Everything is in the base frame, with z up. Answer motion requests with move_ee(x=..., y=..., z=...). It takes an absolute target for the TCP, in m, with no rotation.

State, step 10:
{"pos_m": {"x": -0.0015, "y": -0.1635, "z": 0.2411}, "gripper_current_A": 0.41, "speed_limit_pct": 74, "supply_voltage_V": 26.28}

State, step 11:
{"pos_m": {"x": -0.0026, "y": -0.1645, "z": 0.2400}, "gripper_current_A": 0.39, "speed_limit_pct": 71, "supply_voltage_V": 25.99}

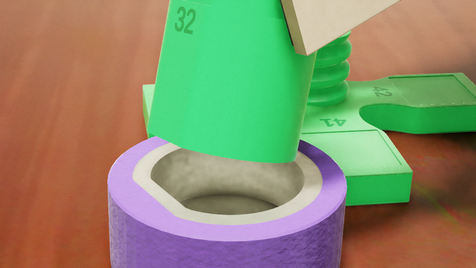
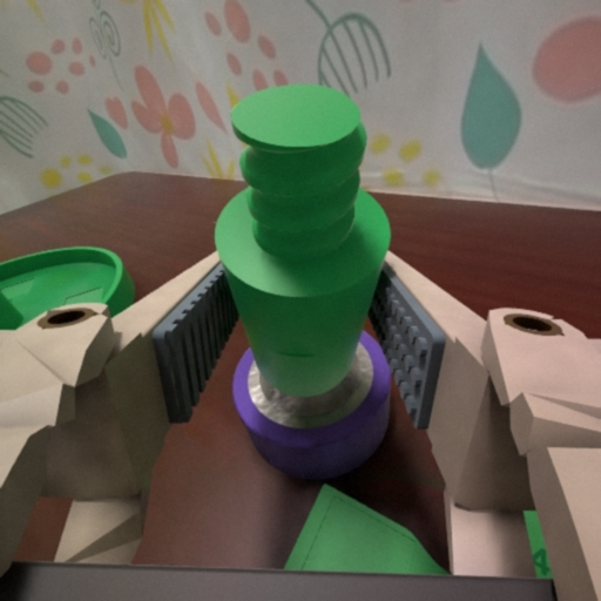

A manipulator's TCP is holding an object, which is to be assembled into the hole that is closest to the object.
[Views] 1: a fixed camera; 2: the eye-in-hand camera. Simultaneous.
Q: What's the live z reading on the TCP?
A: 0.2400 m

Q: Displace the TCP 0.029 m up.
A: move_ee(x=-0.0026, y=-0.1645, z=0.2690)

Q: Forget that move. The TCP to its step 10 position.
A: move_ee(x=-0.0015, y=-0.1635, z=0.2411)

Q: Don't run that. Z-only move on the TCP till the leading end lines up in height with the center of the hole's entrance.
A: move_ee(x=-0.0026, y=-0.1645, z=0.2287)
